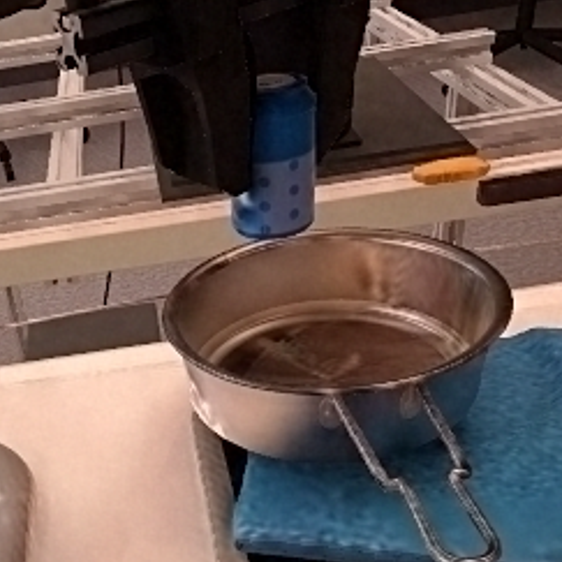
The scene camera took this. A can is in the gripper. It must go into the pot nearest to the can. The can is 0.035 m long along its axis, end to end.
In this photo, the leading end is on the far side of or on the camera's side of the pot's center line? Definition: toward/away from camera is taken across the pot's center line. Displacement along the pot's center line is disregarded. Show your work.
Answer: Leading end at (272, 223), pot at (328, 296)
Gap along the axis ≈ 26.2 mm
Pushed straight in, it lands at (275, 312)
Its miss has a component of 13.3 px towards the camera
Scale that way ≈ 1.66 px/mm
Offset = 13.3 / 1.66 = 8.0 mm
Answer: camera's side

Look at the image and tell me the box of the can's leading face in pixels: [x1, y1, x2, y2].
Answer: [232, 207, 314, 241]

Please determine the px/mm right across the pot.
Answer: 3.5

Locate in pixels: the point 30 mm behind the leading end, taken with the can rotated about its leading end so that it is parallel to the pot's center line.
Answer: (268, 102)

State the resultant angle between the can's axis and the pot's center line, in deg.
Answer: 1 degree
